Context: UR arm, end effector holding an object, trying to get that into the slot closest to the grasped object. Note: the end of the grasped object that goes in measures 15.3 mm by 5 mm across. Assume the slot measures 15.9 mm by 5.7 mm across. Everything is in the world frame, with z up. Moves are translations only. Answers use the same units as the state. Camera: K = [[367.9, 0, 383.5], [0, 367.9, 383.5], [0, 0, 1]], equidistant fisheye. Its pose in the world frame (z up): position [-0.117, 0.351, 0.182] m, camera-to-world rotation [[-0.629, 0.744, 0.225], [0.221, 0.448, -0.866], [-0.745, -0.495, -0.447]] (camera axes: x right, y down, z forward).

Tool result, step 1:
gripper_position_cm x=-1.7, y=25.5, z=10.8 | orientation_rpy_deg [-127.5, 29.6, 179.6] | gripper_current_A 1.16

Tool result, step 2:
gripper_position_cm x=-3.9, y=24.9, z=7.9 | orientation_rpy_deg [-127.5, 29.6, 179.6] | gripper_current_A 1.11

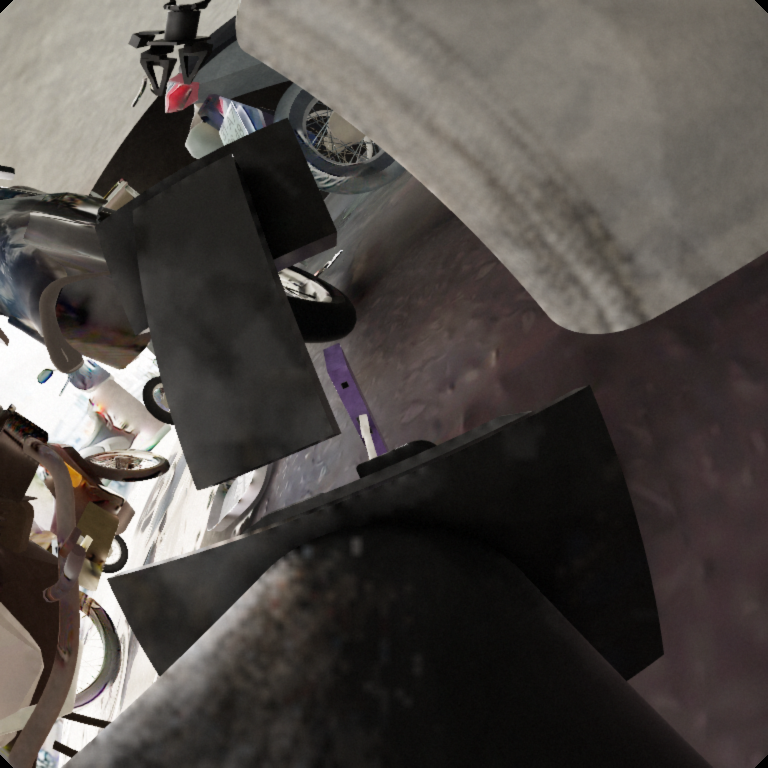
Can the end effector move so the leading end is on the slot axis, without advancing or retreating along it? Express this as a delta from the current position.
x=0.3, y=0.0, z=-0.4
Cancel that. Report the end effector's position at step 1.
x=-1.7, y=25.5, z=10.8
